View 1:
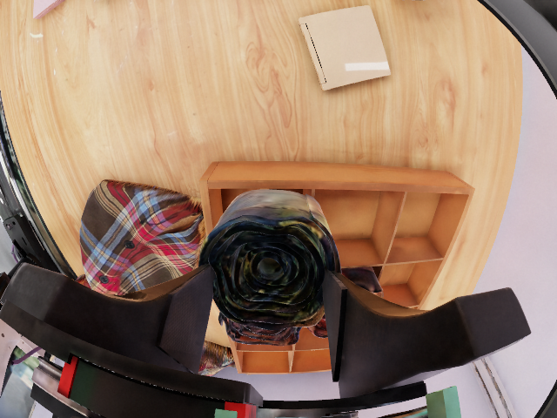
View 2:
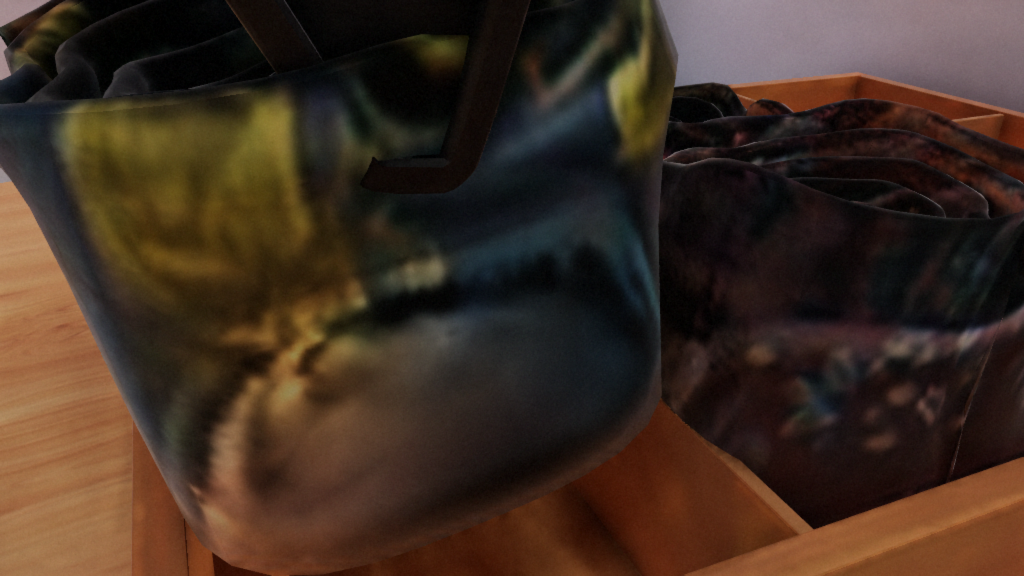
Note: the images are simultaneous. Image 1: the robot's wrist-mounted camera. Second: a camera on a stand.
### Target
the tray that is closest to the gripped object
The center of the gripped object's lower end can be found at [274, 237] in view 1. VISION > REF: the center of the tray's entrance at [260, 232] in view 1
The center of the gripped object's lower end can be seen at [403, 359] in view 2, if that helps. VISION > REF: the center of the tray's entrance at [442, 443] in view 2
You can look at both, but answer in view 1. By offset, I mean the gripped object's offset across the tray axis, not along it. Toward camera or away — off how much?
2.9 mm toward the camera.
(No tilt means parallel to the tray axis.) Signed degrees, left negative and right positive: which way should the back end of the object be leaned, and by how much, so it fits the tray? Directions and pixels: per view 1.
+4°
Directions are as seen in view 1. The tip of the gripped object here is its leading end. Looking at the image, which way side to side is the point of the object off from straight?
Right
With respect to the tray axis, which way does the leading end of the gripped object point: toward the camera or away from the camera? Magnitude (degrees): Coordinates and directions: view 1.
9° away
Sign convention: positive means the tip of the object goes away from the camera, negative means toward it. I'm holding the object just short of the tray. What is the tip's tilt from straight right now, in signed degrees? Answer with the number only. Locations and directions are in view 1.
9
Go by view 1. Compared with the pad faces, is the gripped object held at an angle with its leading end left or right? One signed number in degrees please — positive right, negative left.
+1
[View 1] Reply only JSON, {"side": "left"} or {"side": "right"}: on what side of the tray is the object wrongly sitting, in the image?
{"side": "right"}
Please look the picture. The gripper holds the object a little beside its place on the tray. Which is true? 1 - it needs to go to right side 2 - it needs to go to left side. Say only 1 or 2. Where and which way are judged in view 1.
2
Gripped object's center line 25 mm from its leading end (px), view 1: [273, 252]
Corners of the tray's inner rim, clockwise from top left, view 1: [208, 188], [312, 188], [304, 268], [219, 267]
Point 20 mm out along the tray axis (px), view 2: [438, 339]
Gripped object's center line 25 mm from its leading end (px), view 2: [372, 234]
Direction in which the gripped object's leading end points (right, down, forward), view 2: [0.12, 0.83, 0.55]
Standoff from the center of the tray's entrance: 10.3 mm
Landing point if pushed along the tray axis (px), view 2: [407, 409]
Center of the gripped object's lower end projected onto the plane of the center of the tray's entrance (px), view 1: [274, 229]
